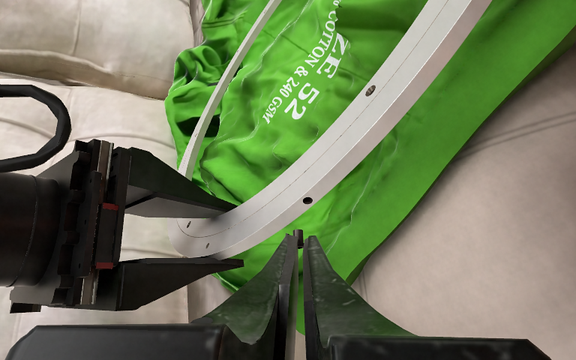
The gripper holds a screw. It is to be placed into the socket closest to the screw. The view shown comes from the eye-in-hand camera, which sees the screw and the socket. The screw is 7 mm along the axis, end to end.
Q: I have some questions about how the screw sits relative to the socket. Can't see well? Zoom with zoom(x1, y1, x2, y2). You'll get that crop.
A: zoom(260, 180, 360, 280)
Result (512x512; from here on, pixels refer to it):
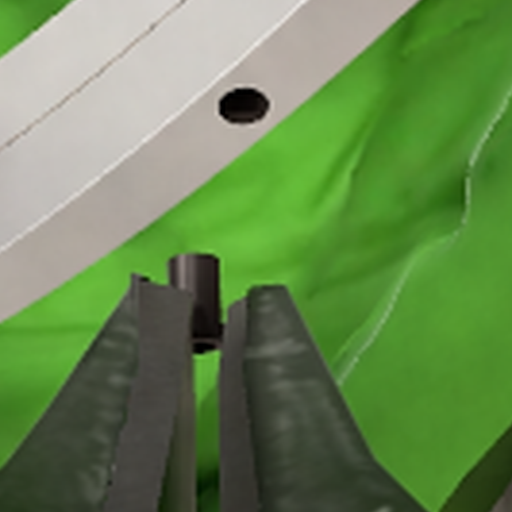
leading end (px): [193, 261]

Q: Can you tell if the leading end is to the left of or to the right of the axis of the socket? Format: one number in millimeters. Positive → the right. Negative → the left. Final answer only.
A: -4.9

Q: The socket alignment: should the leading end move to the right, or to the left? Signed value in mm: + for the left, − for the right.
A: -4.9
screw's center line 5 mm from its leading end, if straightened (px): [195, 310]
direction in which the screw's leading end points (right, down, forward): [-0.03, -0.89, 0.46]
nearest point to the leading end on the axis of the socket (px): [254, 259]
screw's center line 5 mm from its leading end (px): [195, 321]

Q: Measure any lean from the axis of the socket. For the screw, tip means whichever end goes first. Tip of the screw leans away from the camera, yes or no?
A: No

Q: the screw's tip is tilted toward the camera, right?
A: yes
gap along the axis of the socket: 17.4 mm
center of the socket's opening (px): [243, 106]
